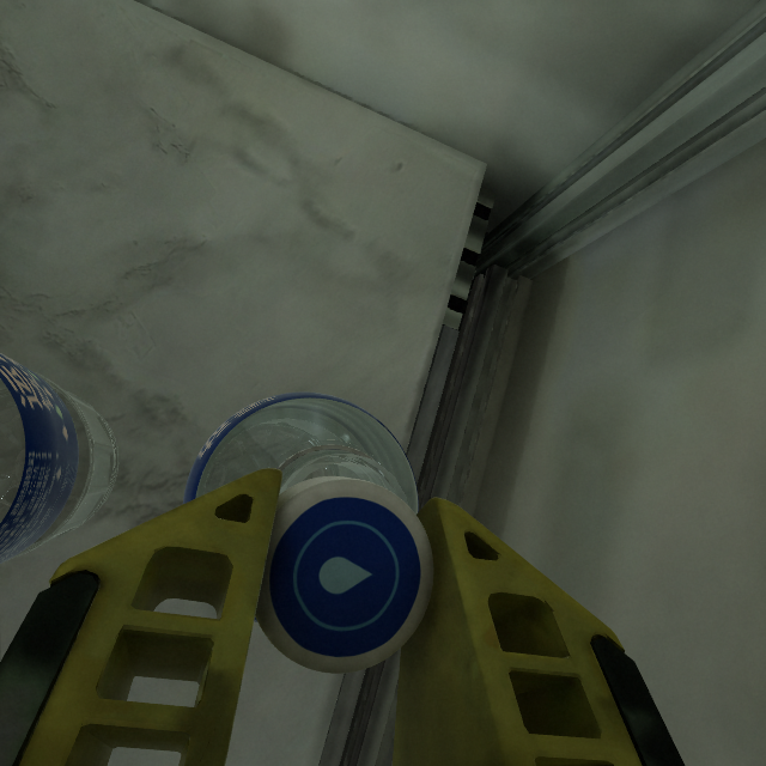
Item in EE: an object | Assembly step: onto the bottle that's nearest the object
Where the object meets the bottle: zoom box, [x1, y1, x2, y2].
[170, 396, 540, 766]
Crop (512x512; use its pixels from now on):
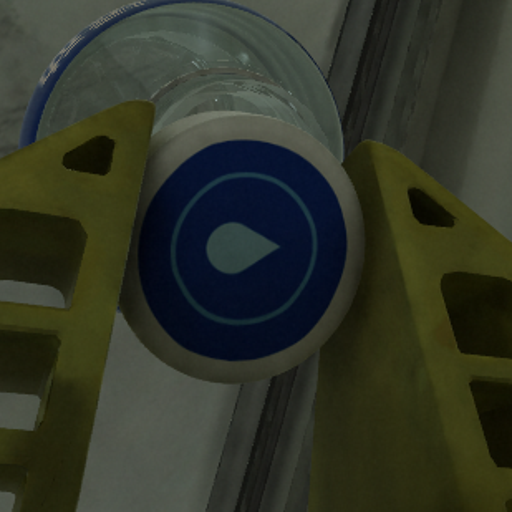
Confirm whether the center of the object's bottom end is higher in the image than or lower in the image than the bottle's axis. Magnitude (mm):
6.6 mm lower
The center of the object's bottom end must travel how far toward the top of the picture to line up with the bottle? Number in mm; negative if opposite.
6.6
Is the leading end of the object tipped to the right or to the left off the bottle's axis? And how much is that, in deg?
0.6° right
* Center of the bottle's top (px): [243, 175]
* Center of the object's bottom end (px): [221, 228]
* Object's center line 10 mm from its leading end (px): [236, 240]
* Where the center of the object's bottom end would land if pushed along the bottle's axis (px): [219, 226]
